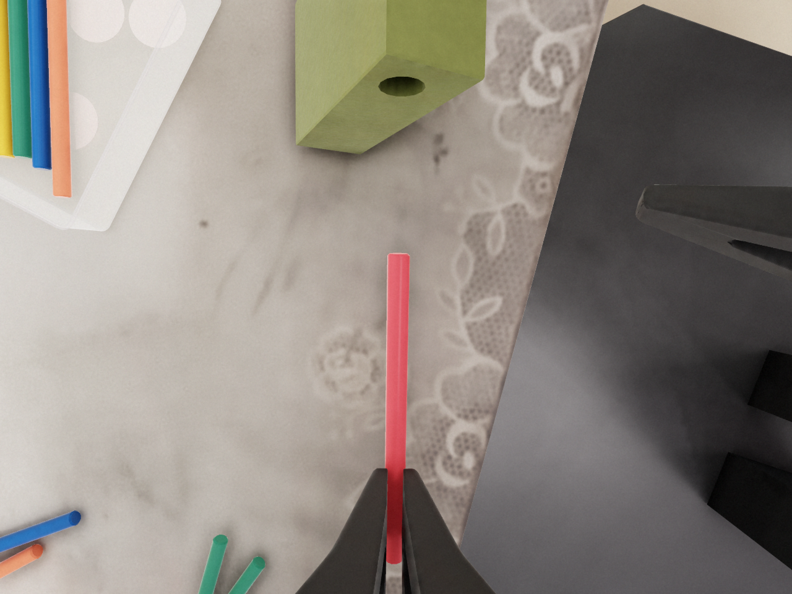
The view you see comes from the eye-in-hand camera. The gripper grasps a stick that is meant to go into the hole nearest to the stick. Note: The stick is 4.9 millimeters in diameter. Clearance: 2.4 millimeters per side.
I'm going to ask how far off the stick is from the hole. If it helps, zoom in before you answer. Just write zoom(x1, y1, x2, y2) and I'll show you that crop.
zoom(160, 0, 630, 470)
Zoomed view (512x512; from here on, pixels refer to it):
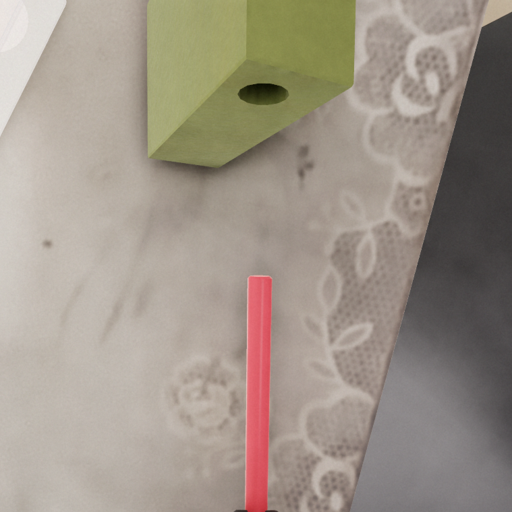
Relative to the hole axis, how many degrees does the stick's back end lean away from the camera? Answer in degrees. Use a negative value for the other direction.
5.8
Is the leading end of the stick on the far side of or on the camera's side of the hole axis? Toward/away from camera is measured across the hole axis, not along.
Far side
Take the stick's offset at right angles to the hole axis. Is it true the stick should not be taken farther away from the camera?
Yes
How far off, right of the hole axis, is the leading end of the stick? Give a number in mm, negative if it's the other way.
0
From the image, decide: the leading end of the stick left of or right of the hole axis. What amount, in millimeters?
0 mm
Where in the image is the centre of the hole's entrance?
[263, 94]
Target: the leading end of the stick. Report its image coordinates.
[259, 276]
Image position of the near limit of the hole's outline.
[263, 83]
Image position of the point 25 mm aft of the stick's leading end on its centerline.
[258, 396]
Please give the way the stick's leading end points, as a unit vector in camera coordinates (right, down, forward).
[0.01, -0.99, -0.17]
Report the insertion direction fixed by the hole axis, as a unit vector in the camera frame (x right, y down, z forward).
[0.01, -1.00, -0.07]
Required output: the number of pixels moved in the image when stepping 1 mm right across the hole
5.4
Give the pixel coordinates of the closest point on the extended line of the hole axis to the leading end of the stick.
[261, 275]
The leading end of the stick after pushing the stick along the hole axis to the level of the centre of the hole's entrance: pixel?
[262, 102]
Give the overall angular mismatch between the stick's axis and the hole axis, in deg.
5.8
